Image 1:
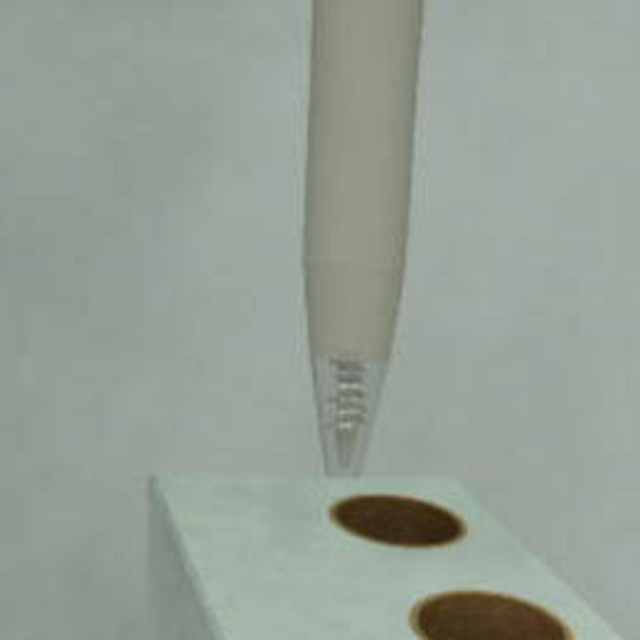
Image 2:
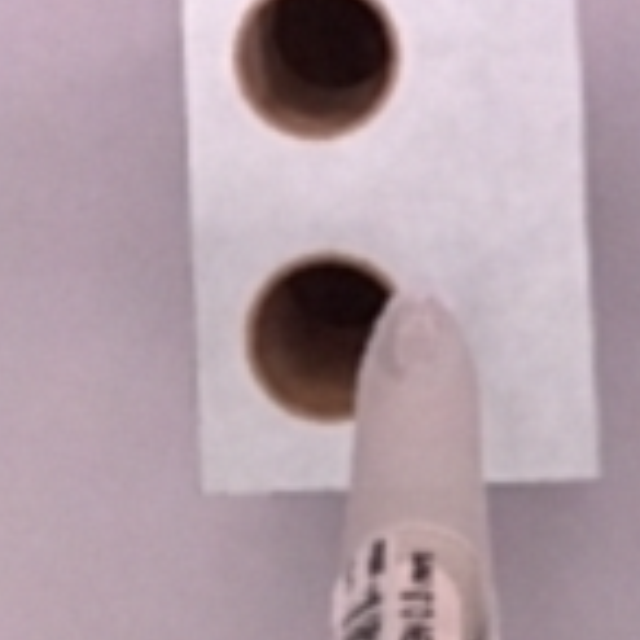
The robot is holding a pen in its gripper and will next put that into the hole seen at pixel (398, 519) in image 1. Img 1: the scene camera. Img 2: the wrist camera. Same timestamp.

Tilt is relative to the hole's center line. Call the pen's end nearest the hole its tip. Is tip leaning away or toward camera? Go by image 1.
toward
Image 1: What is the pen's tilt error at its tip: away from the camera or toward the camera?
The tip is off by 9° toward the camera.
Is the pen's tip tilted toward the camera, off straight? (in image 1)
Yes.
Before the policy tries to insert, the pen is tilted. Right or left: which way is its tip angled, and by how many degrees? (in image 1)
Right, 3 degrees
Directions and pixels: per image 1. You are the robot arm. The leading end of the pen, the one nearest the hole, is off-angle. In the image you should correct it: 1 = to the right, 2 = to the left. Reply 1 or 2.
2
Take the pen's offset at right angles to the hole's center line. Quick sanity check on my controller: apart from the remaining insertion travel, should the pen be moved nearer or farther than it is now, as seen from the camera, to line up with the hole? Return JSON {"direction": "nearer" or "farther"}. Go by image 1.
{"direction": "farther"}
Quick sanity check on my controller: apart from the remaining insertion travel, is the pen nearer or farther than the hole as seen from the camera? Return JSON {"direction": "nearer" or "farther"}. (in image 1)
{"direction": "nearer"}
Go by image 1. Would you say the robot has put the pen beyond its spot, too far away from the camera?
No
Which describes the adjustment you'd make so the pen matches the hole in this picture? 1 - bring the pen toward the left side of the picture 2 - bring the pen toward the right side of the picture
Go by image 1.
2
